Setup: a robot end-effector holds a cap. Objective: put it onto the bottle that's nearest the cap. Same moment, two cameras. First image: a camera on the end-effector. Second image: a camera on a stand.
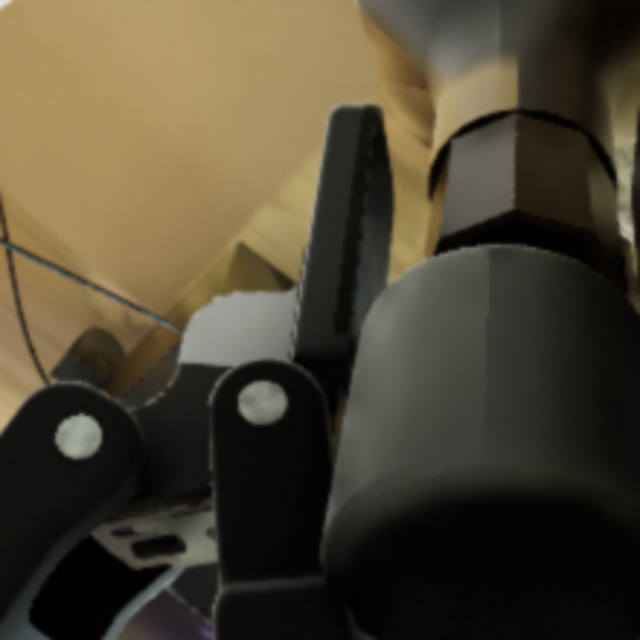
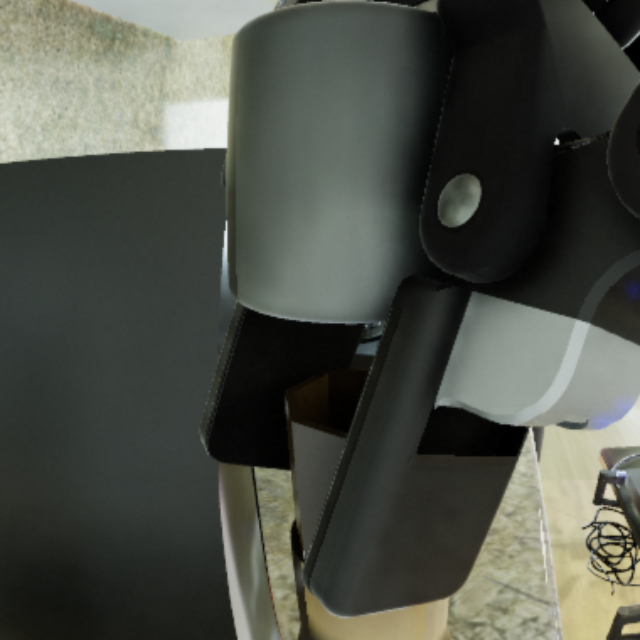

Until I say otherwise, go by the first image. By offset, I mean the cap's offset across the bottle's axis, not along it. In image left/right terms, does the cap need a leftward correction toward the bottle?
No
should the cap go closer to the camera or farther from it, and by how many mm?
farther from the camera, 4.0 mm
